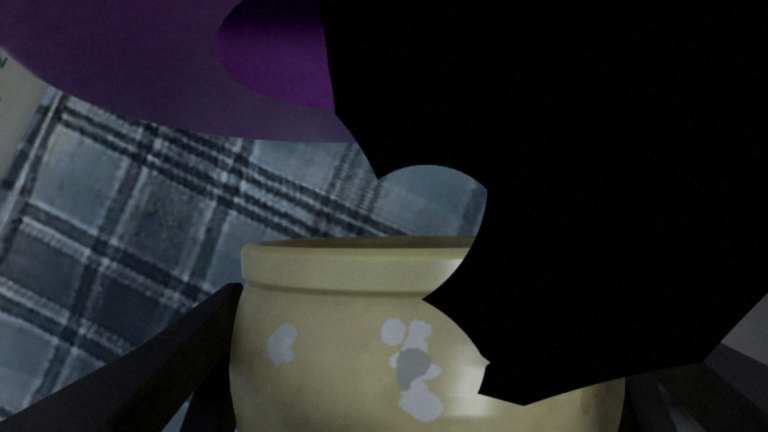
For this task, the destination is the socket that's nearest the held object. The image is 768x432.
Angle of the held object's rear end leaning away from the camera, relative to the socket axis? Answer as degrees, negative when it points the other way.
5
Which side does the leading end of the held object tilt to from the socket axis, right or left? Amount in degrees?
right, 5°
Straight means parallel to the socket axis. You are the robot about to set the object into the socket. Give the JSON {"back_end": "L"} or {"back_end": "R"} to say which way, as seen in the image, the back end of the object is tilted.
{"back_end": "L"}
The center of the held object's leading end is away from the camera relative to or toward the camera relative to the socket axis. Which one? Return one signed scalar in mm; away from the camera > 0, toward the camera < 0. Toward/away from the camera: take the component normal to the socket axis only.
13.1
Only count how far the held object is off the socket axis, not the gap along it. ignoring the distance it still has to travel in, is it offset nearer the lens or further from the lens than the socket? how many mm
further from the lens, 13.1 mm
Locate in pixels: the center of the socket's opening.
(434, 51)
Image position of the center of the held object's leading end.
(422, 240)
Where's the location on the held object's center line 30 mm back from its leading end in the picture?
(423, 389)
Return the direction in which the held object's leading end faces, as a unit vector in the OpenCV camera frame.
[-0.01, -1.00, 0.01]
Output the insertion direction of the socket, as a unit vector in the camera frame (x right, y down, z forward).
[-0.08, -0.99, 0.10]
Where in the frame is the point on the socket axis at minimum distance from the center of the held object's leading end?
(451, 233)
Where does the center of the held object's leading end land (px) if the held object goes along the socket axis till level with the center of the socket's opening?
(407, 77)
